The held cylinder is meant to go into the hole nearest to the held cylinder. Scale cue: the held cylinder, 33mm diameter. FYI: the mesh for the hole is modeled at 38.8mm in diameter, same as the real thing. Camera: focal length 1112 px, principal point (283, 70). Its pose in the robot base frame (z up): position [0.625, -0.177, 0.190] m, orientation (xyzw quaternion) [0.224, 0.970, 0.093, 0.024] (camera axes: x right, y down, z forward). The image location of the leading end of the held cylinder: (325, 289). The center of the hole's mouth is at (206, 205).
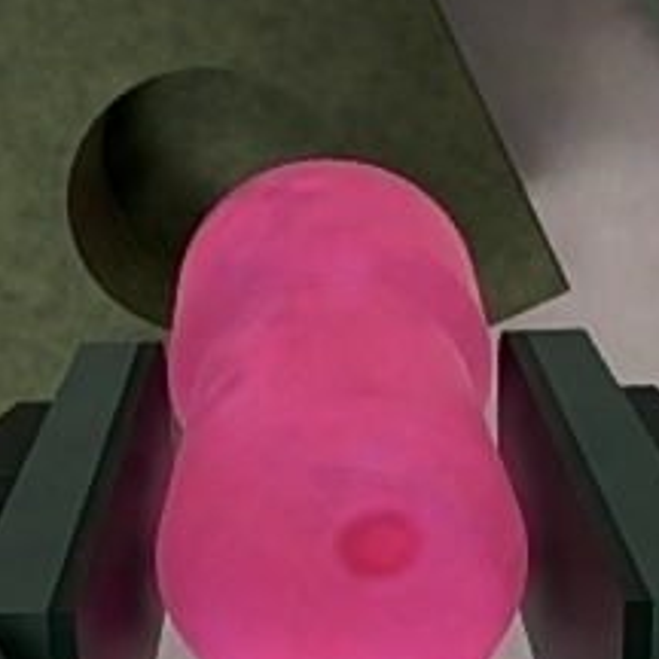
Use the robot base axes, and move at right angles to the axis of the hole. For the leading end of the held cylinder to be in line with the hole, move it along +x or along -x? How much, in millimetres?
+x, 13.6 mm
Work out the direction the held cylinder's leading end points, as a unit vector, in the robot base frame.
[-0.05, -0.09, -0.99]
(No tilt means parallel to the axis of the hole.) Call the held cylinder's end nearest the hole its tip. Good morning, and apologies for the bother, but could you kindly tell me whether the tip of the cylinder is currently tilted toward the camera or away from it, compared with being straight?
Toward
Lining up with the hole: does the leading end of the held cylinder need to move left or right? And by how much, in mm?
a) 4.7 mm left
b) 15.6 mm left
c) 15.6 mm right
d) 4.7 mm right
b
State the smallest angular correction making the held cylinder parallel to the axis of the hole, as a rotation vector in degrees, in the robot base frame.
[5, -3, 0]
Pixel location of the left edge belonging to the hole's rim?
(66, 195)
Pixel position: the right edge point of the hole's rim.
(346, 215)
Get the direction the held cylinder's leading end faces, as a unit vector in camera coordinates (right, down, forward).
[0.01, -0.29, 0.96]
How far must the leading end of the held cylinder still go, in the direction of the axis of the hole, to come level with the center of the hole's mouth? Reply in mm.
28.1 mm
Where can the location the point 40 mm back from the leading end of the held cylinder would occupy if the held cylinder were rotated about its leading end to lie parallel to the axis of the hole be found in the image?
(342, 484)
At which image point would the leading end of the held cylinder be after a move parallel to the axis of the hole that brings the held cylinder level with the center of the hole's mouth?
(319, 211)
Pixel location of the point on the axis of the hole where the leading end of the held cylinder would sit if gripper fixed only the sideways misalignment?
(188, 281)
